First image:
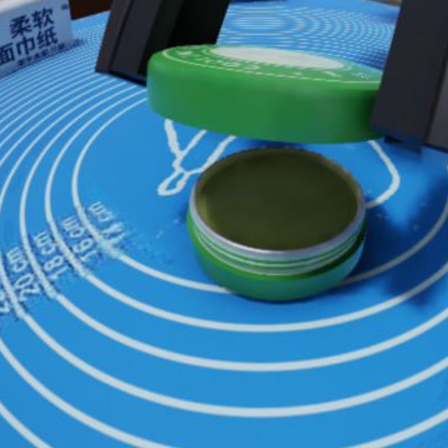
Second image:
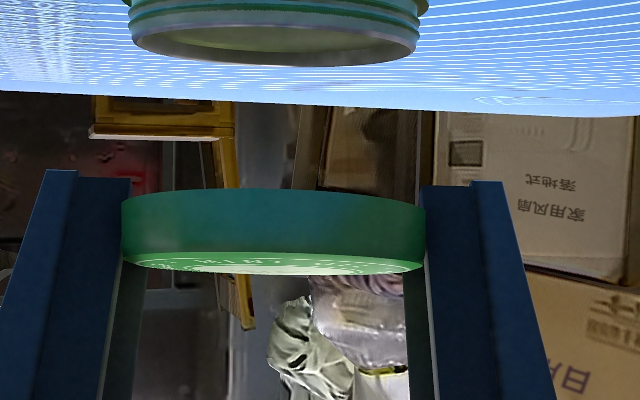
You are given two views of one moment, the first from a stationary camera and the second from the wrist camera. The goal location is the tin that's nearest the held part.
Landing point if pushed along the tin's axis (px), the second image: [278, 55]
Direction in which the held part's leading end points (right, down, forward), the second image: [0.02, -0.99, 0.15]
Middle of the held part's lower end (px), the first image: [271, 102]
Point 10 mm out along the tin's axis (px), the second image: [274, 119]
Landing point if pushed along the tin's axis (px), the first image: [270, 201]
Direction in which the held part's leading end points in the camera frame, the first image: [-0.13, 0.87, 0.48]
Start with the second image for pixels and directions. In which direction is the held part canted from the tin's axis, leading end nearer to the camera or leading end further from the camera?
Further
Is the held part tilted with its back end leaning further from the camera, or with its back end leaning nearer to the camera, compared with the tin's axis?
Nearer
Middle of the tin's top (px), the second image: [275, 50]
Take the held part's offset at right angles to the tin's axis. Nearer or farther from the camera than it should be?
farther
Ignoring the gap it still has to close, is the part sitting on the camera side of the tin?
No
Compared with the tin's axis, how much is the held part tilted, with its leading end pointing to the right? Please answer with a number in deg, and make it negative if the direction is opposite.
1
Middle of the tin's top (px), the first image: [277, 190]
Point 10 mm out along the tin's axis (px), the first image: [278, 153]
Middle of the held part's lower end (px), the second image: [275, 212]
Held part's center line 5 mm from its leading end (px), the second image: [274, 244]
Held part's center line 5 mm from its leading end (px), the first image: [274, 76]
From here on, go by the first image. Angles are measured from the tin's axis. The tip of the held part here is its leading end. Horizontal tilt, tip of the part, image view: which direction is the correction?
Right
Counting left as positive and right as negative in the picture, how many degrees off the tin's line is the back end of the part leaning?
-5°
